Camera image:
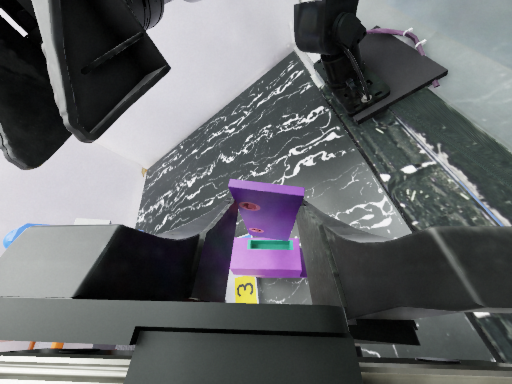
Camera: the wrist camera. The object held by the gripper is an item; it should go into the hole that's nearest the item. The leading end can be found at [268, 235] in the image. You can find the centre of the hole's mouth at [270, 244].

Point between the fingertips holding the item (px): [266, 196]
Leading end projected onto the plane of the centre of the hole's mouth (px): [269, 244]
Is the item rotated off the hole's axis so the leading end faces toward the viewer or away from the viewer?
Away
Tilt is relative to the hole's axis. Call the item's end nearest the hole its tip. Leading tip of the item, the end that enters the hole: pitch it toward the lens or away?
Toward the lens
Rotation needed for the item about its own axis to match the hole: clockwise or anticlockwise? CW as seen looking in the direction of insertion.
Anticlockwise
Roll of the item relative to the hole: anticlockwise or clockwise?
Clockwise
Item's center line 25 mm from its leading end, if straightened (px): [268, 226]
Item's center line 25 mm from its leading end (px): [268, 230]
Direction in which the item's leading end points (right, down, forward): [0.08, 0.45, 0.89]
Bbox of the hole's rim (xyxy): [250, 240, 290, 249]
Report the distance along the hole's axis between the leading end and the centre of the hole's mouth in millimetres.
Can't tell exactly at this size: about 17 to 45 mm. A closer look would help.
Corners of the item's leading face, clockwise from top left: [250, 230], [288, 236], [288, 241], [249, 235]
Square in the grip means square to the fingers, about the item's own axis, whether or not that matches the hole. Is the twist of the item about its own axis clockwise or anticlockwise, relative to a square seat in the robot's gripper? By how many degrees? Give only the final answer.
Clockwise, 9.3°
